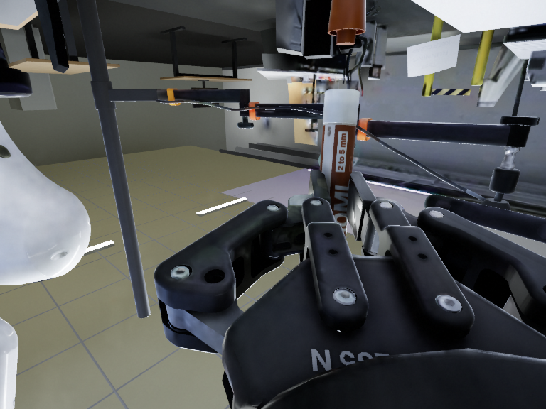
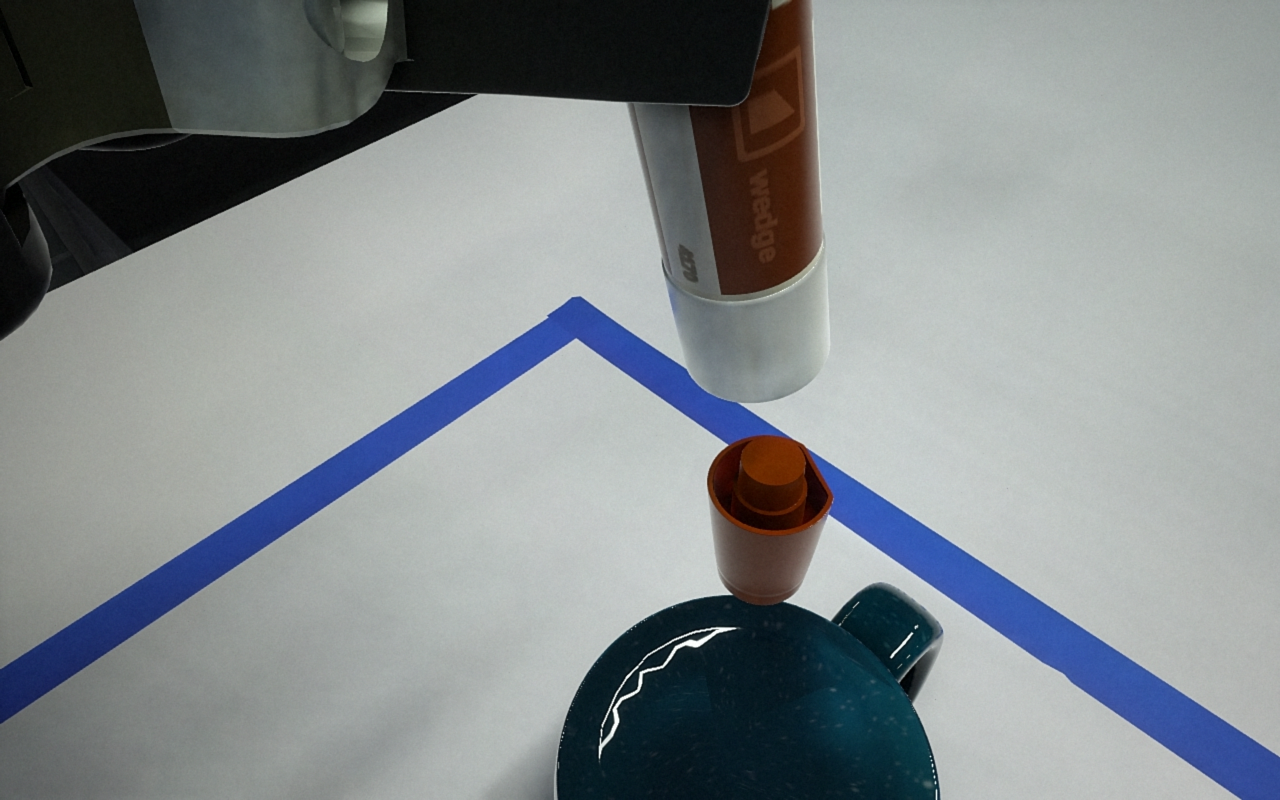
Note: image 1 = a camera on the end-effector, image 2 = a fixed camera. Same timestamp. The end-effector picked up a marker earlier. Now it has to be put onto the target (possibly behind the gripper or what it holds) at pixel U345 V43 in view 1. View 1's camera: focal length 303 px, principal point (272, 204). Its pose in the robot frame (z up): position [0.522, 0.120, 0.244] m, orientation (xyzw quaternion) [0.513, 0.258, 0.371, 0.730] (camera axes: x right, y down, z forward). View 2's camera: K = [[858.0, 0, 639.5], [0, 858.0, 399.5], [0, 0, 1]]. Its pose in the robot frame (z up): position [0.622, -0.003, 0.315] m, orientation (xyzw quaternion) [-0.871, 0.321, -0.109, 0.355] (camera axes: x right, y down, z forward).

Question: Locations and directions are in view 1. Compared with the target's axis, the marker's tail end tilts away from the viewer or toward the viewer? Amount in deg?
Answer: toward, 10°

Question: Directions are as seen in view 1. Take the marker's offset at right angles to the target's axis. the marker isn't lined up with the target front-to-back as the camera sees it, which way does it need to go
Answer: back, away from the camera

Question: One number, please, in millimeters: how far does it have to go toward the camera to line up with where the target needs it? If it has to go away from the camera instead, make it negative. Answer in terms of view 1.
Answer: -4.0 mm

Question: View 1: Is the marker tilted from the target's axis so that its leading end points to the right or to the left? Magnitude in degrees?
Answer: right, 1°

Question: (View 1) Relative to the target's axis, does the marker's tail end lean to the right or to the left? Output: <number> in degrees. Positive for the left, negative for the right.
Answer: 1
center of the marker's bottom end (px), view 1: (342, 91)
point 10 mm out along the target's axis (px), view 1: (344, 65)
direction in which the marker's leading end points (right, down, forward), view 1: [0.05, -0.98, -0.18]
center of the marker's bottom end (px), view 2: (756, 348)
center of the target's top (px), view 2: (772, 459)
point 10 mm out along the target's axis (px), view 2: (778, 412)
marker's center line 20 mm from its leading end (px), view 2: (738, 219)
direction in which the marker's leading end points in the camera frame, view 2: [0.20, 0.63, 0.75]
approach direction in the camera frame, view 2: [0.04, 0.69, 0.72]
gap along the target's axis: 23.0 mm
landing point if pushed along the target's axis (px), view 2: (746, 466)
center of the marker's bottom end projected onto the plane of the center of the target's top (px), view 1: (345, 42)

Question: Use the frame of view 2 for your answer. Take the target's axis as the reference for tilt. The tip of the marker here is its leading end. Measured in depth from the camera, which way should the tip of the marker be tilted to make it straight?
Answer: Toward the camera

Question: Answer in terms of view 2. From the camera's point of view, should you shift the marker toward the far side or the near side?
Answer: The far side
